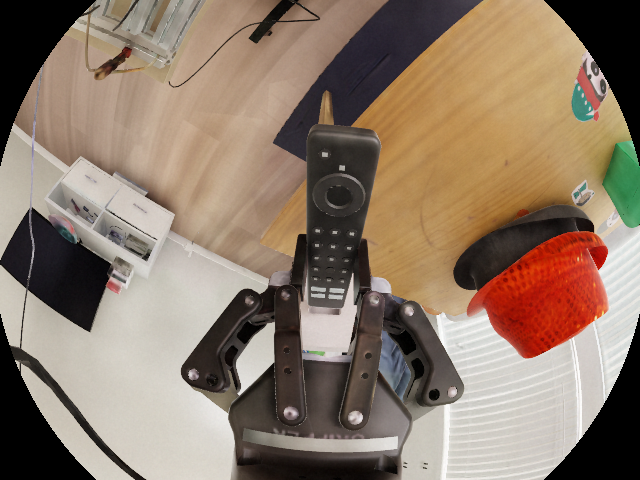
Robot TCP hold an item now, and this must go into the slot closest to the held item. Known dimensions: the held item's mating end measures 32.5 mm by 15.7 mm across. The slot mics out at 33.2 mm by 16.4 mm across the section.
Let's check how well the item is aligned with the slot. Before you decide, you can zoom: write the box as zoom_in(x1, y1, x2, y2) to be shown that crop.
zoom_in(230, 180, 380, 330)
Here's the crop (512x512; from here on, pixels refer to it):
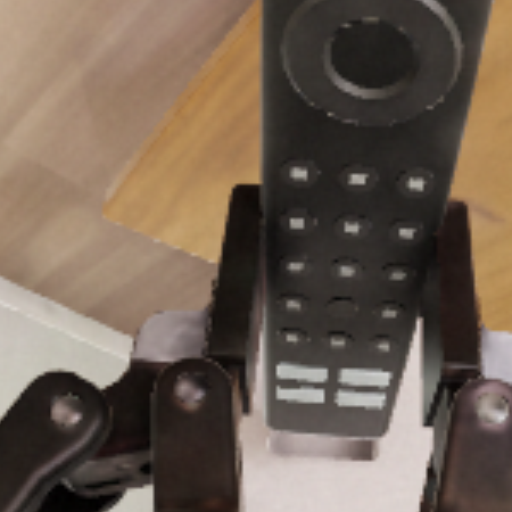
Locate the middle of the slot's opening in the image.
(324, 432)
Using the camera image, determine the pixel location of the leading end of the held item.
(327, 414)
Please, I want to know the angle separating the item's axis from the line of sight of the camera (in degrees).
28.6°
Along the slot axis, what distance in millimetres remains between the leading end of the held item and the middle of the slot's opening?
Can't tell exactly at this size: probably 10 to 34 mm. A closer look would settle it.
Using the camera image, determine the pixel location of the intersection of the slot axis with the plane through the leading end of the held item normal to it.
(330, 399)
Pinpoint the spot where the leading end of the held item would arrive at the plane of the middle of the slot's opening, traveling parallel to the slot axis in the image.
(321, 446)
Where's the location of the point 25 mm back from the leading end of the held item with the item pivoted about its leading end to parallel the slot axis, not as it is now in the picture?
(333, 377)
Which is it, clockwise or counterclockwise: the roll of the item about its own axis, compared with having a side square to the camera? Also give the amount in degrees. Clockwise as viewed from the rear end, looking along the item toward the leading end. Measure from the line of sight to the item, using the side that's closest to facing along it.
Counterclockwise, 3.3°
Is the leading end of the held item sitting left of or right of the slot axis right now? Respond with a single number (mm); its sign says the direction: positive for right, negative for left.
-0.1
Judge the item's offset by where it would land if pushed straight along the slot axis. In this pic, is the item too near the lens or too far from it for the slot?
Too near
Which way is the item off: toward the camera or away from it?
Toward the camera, 4.5 mm.
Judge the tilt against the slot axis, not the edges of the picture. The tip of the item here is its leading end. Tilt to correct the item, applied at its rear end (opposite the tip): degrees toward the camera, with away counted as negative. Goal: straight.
7.3°
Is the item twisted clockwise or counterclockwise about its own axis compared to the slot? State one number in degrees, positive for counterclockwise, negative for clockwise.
-1.2
